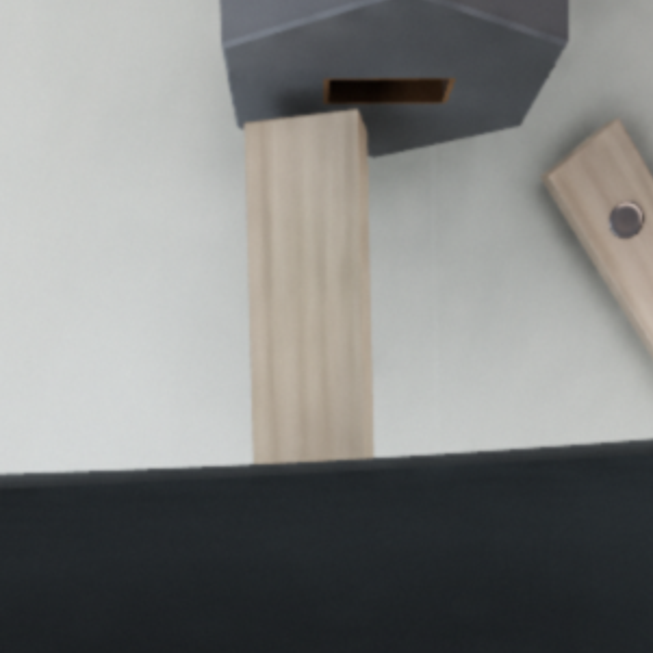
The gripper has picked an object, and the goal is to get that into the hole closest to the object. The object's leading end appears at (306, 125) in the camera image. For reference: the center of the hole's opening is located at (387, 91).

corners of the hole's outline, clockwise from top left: (329, 79), (450, 78), (442, 102), (328, 103)
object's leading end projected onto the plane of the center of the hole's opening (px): (304, 81)
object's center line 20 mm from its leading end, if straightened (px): (309, 264)

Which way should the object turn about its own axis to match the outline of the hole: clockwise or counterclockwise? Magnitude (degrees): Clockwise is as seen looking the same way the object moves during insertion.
14 degrees clockwise

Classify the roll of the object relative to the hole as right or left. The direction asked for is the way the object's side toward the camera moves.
left

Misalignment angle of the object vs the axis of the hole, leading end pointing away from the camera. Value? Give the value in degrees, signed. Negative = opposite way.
+3

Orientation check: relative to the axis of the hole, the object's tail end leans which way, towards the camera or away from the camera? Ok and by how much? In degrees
3 degrees towards

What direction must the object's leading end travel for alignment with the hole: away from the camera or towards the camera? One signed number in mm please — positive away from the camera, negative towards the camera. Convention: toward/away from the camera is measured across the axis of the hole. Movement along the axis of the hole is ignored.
+4.3

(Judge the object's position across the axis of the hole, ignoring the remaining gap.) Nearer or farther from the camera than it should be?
nearer
